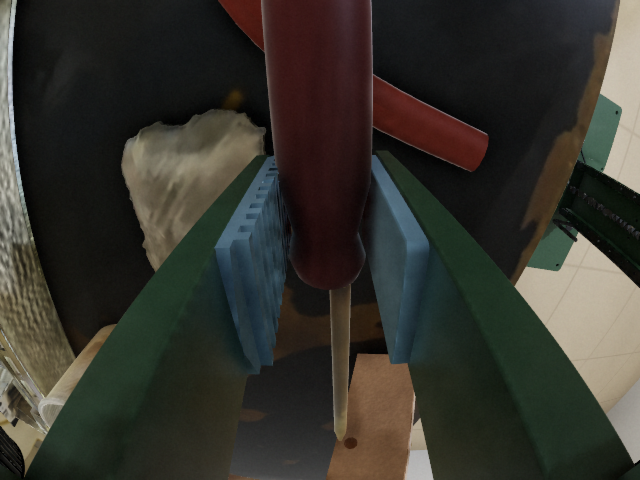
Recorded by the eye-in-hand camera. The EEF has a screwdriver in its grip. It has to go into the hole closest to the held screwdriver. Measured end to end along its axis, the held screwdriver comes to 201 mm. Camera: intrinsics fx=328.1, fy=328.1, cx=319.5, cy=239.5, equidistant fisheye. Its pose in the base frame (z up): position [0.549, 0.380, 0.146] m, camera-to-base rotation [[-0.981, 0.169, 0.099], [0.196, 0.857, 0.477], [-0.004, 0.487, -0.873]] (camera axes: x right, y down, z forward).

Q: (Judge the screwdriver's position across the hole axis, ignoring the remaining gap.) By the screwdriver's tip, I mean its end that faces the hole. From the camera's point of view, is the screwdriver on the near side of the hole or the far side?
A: The far side.
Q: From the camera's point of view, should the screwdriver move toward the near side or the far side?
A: Toward the near side.
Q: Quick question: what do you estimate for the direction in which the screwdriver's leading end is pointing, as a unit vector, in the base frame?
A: [0.14, 0.99, -0.06]
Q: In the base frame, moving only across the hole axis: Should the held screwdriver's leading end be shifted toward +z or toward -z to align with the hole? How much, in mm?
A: 0 mm
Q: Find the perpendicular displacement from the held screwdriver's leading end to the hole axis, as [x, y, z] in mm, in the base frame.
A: [-4.9, 0.0, 0.4]
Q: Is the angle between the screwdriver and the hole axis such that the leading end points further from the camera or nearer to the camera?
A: Further
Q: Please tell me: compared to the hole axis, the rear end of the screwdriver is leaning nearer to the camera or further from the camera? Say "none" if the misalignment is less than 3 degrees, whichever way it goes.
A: Nearer
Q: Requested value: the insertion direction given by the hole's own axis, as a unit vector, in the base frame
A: [0.00, 1.00, 0.00]
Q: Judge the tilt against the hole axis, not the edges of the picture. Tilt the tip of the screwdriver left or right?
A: Right
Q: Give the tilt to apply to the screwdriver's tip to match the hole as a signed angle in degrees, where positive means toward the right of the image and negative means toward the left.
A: +7°
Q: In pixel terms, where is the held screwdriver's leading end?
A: (340, 439)
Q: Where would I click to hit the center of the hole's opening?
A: (350, 443)
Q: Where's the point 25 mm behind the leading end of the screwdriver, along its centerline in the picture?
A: (339, 420)
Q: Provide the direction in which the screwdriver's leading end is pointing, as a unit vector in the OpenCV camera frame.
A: [0.05, 0.84, 0.54]
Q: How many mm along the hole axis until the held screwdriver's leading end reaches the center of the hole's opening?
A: 5 mm
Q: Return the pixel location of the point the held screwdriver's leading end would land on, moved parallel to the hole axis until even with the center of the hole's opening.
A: (341, 443)
